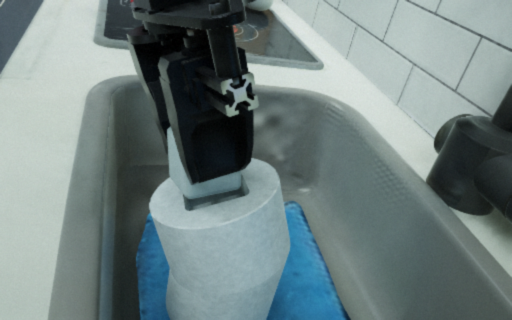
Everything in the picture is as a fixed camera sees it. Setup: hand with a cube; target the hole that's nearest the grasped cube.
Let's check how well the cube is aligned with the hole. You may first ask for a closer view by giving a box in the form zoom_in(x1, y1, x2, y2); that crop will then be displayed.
zoom_in(150, 130, 290, 270)
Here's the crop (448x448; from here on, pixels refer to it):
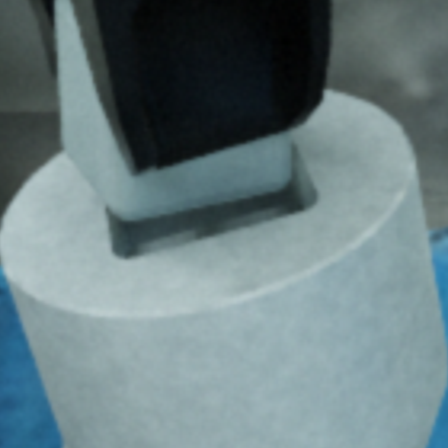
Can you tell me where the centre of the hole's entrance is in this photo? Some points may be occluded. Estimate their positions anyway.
(204, 184)
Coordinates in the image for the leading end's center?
(174, 173)
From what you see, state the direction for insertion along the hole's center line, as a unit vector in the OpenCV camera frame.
[0.17, 0.88, 0.45]
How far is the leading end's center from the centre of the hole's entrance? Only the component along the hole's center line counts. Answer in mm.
2.6 mm
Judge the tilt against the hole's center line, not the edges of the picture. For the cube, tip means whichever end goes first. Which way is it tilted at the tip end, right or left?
left
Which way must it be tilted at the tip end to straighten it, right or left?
right
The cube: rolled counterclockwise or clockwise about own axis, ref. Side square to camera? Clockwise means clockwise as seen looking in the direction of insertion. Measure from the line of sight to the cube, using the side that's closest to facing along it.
counterclockwise
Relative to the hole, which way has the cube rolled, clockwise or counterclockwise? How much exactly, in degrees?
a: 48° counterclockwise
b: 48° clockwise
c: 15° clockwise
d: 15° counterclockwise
d
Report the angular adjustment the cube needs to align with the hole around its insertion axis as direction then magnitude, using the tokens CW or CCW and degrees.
CW 15
